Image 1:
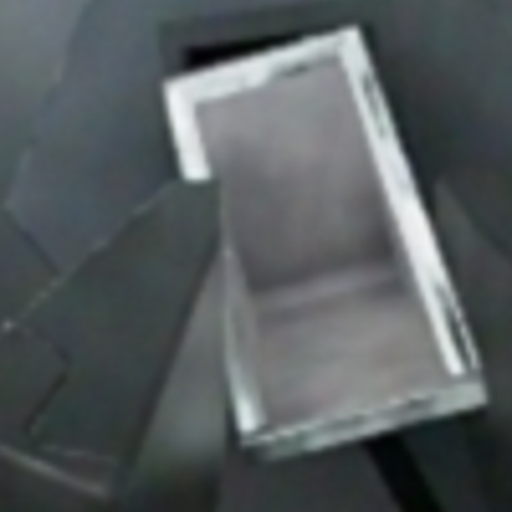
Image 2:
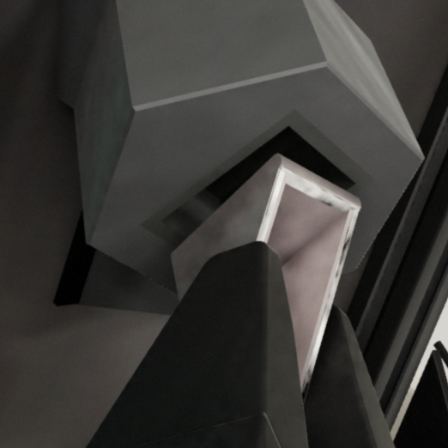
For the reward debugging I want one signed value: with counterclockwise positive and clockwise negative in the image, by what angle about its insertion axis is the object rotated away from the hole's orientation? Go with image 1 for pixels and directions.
9°
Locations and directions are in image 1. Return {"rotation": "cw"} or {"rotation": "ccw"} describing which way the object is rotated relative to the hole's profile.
{"rotation": "ccw"}
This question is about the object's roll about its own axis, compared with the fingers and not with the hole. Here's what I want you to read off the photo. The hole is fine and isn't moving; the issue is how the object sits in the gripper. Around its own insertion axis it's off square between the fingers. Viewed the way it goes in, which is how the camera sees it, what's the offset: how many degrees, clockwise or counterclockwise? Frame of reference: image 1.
15 degrees counterclockwise
